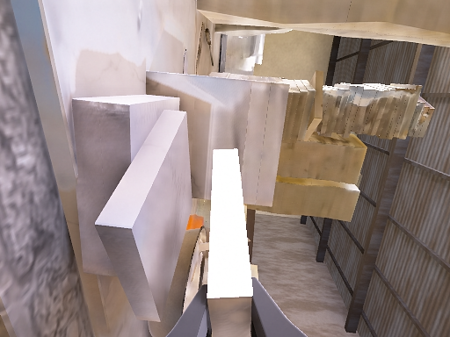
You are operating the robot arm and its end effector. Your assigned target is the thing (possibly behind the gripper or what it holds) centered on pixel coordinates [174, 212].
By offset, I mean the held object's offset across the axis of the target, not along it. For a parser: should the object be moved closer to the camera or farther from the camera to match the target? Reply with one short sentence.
It should be moved farther from the camera.
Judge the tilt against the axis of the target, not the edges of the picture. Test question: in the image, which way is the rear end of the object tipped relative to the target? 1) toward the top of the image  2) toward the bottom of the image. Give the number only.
1
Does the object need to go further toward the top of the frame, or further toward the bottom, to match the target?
Further toward the top
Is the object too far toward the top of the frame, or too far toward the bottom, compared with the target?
Too far toward the bottom
